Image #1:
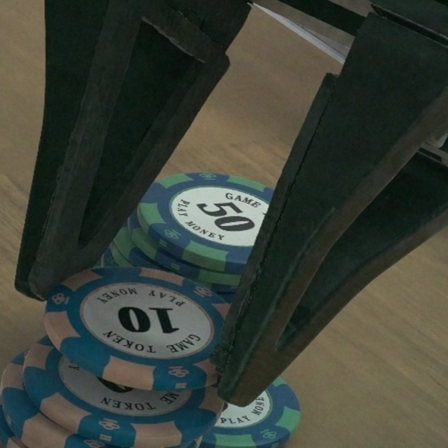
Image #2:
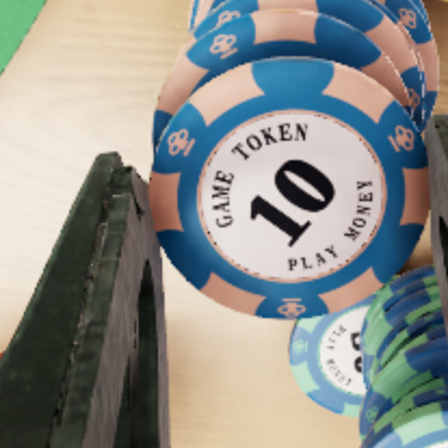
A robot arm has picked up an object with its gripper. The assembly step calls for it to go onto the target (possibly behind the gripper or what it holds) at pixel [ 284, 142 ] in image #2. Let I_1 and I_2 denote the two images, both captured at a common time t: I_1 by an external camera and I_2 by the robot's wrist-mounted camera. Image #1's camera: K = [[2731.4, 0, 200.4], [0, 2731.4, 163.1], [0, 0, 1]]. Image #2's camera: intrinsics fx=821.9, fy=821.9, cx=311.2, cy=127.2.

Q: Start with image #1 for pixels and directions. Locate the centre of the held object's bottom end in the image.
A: (144, 333)

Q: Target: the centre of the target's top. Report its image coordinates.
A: (125, 376)

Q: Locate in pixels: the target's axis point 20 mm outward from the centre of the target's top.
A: (144, 289)

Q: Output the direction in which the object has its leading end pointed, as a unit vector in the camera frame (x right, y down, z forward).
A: [-0.18, 0.86, 0.48]

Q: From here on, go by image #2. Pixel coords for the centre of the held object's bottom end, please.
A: (291, 189)

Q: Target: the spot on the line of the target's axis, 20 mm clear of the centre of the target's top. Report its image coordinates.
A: (293, 202)

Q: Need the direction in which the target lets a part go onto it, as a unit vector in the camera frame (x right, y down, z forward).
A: [-0.08, -0.36, 0.93]

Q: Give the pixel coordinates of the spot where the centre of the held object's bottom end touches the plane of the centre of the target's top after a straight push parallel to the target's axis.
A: (287, 166)

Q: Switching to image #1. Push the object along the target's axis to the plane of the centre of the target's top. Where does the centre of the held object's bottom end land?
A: (136, 369)

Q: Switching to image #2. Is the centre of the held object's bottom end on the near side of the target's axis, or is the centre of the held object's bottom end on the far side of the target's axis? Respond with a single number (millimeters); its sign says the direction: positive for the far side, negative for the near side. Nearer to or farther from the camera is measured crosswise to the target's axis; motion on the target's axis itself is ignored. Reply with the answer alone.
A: 3.9

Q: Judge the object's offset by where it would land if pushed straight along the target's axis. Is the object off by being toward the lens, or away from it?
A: Away from the lens, 3.9 mm.

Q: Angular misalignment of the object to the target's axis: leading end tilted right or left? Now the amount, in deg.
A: 0 degrees

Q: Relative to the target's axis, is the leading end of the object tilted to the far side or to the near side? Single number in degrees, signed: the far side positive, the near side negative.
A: 1
